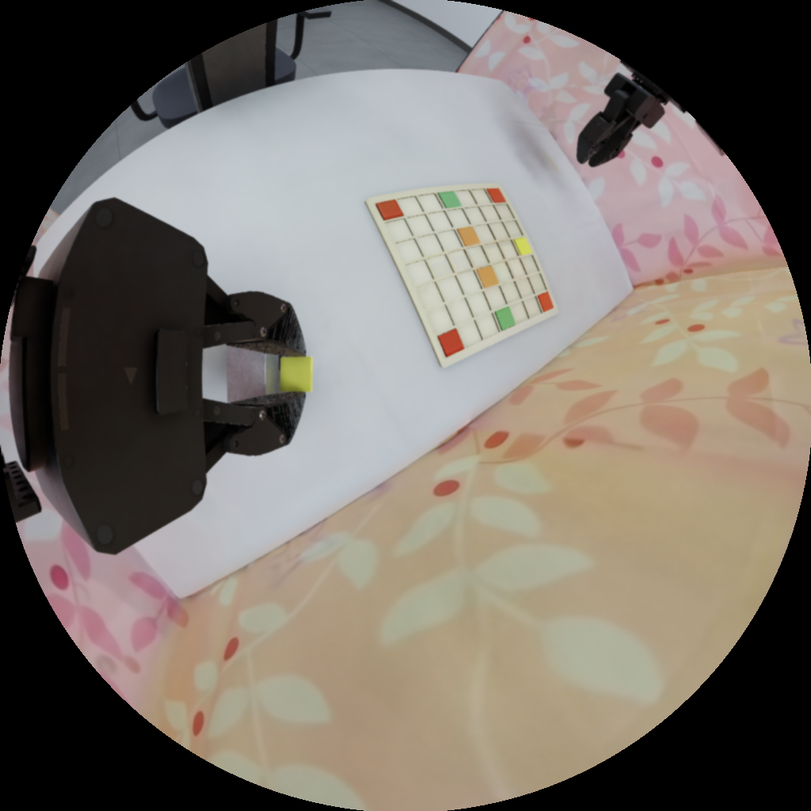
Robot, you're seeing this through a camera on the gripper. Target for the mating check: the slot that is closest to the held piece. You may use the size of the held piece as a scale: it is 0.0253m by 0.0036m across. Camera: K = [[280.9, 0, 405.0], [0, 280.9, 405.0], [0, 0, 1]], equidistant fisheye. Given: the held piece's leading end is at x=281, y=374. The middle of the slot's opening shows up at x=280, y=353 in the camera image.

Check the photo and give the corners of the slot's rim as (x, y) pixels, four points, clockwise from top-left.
x=279, y=335, x=282, y=336, x=281, y=370, x=278, y=370
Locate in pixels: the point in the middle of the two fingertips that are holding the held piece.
x=300, y=374
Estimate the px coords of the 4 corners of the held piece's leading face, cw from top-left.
x=280, y=357, x=283, y=357, x=282, y=391, x=280, y=391
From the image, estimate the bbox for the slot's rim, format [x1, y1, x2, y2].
[278, 335, 282, 370]
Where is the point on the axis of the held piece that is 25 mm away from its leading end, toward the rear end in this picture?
x=311, y=374
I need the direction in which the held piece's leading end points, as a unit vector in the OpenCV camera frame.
[-1.00, -0.03, 0.08]
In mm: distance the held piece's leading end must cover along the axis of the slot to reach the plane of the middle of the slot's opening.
4 mm
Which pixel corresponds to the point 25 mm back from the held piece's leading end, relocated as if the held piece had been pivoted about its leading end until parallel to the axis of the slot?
x=311, y=373
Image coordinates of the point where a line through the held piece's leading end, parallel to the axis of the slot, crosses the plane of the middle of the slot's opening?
x=276, y=374
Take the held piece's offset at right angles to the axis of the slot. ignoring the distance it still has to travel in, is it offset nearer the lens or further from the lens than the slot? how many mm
nearer the lens, 6 mm
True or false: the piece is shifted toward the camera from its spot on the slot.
True
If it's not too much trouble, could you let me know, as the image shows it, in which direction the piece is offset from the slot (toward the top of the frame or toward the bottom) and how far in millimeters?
Toward the bottom of the frame, 16 mm
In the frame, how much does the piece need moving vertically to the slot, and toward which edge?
16 mm, toward the top edge
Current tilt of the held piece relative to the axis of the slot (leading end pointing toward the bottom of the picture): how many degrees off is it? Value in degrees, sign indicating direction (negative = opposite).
-1
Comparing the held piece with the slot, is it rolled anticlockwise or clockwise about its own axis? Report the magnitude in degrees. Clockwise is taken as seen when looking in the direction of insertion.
clockwise, 1°
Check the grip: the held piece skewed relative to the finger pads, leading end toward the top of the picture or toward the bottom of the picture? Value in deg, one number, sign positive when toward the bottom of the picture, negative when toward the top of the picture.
0
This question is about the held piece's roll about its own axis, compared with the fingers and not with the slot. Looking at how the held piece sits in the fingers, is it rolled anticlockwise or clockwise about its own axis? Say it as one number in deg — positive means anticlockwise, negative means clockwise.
-1
